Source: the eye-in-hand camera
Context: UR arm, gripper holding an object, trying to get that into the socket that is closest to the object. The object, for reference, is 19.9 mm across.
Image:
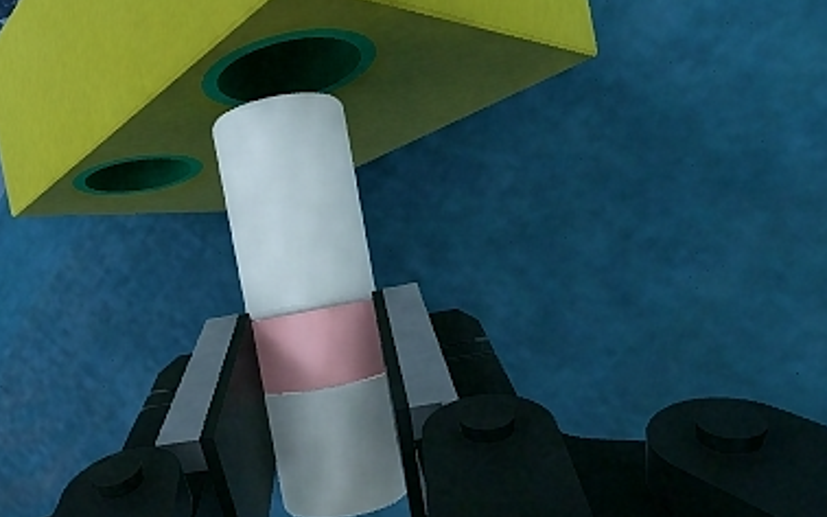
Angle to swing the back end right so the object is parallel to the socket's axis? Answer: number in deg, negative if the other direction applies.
1

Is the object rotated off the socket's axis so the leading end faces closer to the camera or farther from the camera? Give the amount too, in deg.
closer, 3 deg

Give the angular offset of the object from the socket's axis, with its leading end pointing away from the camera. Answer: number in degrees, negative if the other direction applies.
-3

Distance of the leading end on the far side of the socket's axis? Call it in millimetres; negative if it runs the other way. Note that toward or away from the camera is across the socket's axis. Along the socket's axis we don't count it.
0.1
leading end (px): [276, 114]
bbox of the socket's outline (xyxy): [217, 37, 360, 101]
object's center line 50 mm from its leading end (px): [335, 437]
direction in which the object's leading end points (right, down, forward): [-0.18, -0.98, -0.06]
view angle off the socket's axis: 69 deg
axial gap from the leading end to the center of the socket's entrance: 5.7 mm
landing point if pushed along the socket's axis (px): [269, 77]
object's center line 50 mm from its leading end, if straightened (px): [339, 439]
